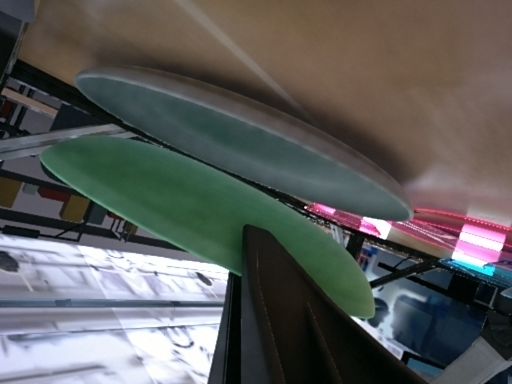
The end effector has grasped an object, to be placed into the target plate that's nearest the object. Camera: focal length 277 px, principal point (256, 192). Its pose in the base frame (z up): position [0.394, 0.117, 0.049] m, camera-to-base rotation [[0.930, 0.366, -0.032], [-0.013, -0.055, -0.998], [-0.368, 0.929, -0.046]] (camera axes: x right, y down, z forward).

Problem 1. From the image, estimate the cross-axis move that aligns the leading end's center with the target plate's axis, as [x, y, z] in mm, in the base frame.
[-2.6, -5.8, 0.0]
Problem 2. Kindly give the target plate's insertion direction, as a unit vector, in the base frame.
[0.00, 0.00, -1.00]
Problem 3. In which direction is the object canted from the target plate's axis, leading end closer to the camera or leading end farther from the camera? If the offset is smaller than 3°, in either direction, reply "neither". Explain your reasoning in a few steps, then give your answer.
If it were straight, the object would be seen about 88° from end-on
It's seen about 86° from end-on
Its tail end leans 88 - 86 = 2° closer to the camera, so its leading end points farther from the camera
Answer: neither
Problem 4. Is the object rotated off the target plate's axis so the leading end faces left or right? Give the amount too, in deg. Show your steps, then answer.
Leading end at (239, 187)
30 mm back along its center line: (223, 219)
If it were straight, that would be at (226, 220)
The difference has a component of 3.0 px left
At about 1.2 px/mm, that's 3.0 / 1.2 = 2.5 mm
Its tail end leans asin(2.5 / 30) = 5° that way, so its leading end points right
Answer: 5° right
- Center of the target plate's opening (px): (245, 165)
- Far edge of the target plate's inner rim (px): (241, 176)
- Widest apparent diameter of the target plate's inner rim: 357 px
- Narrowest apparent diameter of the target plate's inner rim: 51 px
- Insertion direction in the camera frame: [0.37, -0.93, 0.05]
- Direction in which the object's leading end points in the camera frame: [0.44, -0.89, 0.08]
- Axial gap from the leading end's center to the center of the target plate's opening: 19.6 mm
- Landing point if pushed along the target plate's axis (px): (248, 165)
